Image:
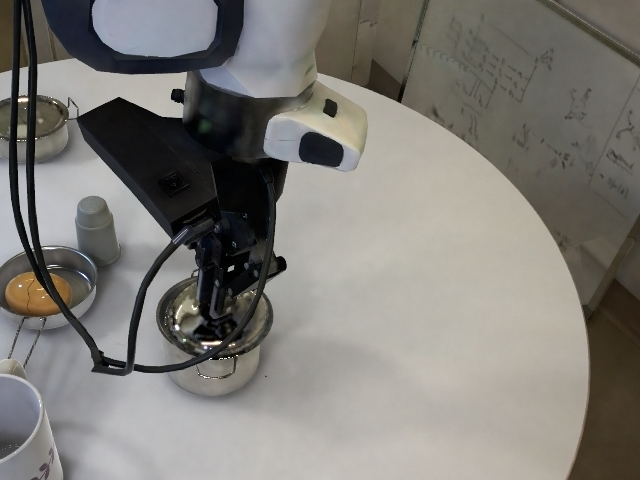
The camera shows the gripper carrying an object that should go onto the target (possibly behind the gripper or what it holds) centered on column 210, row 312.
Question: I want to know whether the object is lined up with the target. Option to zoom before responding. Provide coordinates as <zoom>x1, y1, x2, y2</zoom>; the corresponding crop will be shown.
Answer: <zoom>100, 220, 360, 480</zoom>
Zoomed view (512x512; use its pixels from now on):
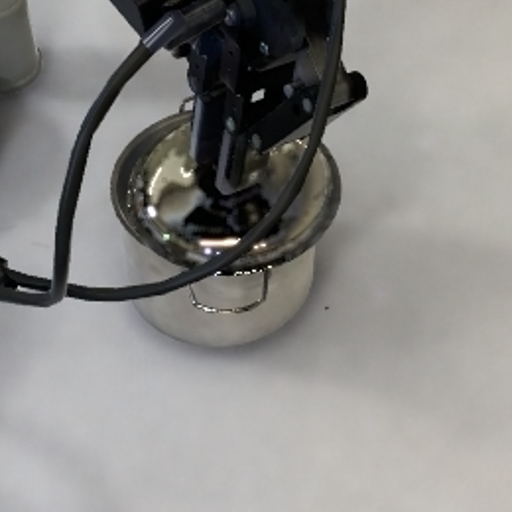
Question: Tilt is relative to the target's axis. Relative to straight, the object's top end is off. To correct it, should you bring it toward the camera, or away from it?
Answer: away
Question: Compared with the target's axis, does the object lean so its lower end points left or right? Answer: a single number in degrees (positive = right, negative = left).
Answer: +2
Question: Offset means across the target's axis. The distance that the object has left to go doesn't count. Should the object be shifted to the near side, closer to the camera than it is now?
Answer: No
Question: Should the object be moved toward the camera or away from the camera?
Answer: away from the camera
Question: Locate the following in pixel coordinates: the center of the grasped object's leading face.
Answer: x=234, y=189
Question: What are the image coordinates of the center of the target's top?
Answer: x=218, y=181
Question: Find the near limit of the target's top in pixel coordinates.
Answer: x=219, y=265
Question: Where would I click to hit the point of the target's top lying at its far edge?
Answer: x=217, y=105
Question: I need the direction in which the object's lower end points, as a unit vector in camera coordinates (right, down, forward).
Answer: [-0.04, 0.71, 0.70]
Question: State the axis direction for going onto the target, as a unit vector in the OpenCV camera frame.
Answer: [-0.08, 0.74, 0.67]
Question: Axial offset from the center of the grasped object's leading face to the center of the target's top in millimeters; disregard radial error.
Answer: 4.7 mm
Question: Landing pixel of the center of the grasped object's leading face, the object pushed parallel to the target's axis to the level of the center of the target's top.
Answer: x=235, y=196
